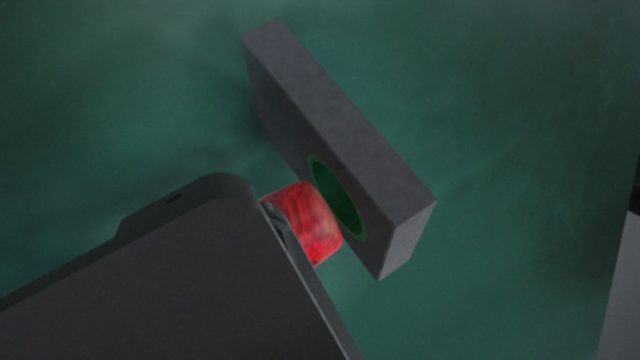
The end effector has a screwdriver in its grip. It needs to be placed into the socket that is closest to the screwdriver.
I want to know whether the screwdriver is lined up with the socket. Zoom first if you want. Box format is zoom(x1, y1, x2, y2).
zoom(280, 140, 420, 280)
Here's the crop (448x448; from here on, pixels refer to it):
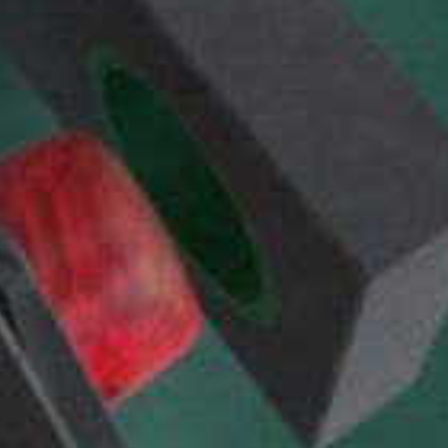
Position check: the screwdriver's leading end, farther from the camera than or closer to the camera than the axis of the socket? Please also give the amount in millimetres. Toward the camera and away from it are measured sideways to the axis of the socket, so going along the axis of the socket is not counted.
7.4 mm closer
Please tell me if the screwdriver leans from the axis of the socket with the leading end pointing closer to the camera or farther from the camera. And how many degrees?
4° closer
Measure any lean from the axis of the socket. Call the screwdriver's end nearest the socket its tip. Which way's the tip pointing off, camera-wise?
Toward the camera.
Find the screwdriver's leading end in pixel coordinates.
[146, 226]
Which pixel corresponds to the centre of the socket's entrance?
[179, 186]
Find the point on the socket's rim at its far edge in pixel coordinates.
[152, 204]
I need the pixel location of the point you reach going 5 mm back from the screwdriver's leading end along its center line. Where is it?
[105, 250]
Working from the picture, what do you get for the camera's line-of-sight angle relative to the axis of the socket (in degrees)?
76
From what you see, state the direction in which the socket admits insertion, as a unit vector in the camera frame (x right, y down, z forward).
[0.82, -0.52, 0.24]
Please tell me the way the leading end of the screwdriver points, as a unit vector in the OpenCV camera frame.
[0.86, -0.49, 0.17]
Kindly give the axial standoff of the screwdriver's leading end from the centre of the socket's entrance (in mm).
7.4
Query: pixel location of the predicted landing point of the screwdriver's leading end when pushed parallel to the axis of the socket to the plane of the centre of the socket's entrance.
[202, 190]
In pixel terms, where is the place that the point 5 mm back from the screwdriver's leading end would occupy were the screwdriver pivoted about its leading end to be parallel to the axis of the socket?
[107, 251]
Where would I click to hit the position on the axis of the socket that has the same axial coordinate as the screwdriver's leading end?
[125, 221]
